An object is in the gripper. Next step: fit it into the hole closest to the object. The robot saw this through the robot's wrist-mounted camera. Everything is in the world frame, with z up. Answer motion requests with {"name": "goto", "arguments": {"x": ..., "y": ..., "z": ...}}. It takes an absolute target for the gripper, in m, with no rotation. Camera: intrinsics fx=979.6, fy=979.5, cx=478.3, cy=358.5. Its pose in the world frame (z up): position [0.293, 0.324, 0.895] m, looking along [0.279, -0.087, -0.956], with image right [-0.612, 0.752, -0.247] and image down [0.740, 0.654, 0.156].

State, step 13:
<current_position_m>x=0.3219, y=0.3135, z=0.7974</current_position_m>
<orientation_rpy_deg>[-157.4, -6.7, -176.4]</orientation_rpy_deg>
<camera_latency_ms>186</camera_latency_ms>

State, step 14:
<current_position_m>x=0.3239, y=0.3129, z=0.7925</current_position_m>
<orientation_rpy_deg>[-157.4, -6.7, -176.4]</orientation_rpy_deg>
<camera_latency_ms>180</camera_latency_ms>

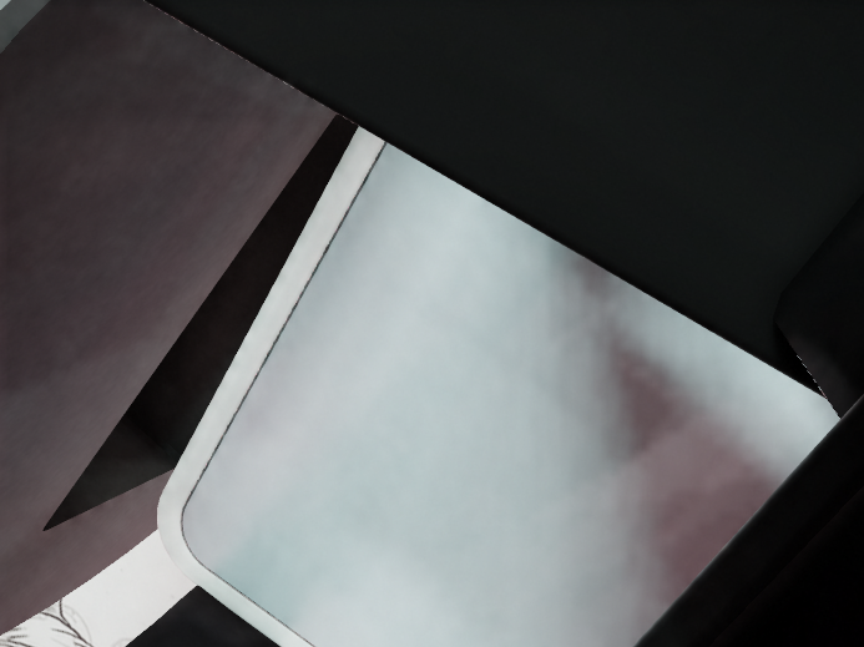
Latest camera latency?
180 ms
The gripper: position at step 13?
x=0.3219, y=0.3135, z=0.7974
